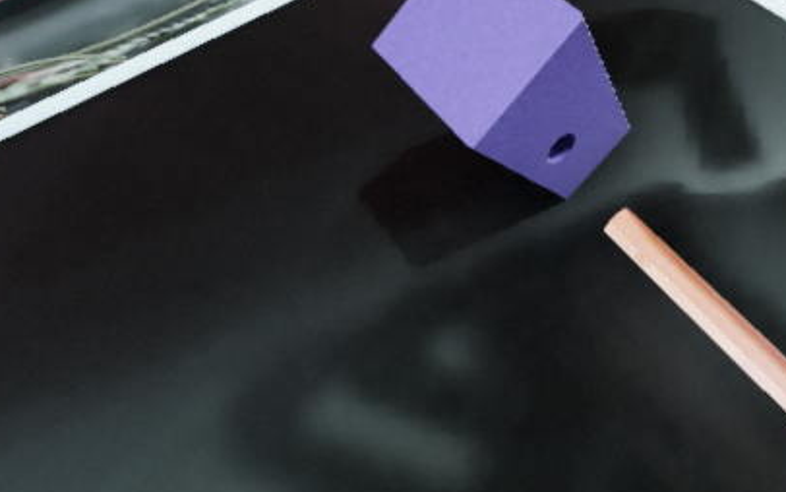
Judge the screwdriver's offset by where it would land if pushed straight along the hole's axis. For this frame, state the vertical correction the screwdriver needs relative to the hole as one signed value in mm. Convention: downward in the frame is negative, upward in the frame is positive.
+2.9 mm
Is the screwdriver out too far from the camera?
No
